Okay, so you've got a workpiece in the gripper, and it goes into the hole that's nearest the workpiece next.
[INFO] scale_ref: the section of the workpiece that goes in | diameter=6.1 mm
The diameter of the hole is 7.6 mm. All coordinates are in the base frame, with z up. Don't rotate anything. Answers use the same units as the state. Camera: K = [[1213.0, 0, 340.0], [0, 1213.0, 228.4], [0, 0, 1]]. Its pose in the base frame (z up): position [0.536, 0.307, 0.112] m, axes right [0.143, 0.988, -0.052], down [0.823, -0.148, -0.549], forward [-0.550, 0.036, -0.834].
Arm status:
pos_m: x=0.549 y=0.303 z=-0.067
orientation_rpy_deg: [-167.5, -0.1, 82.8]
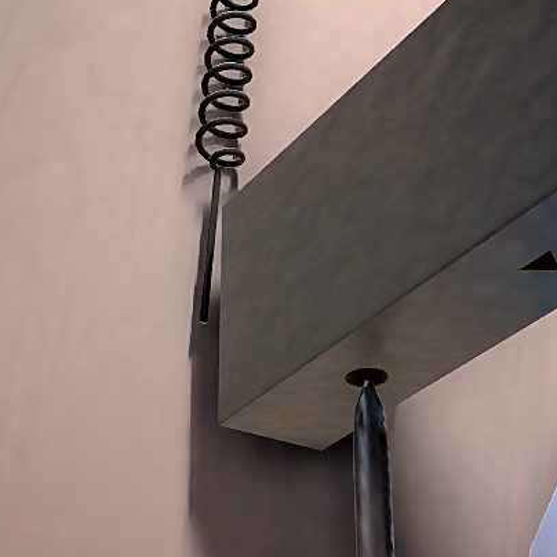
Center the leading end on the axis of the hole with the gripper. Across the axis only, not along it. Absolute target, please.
x=0.549 y=0.303 z=-0.070
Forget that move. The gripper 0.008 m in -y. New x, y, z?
x=0.549 y=0.295 z=-0.067
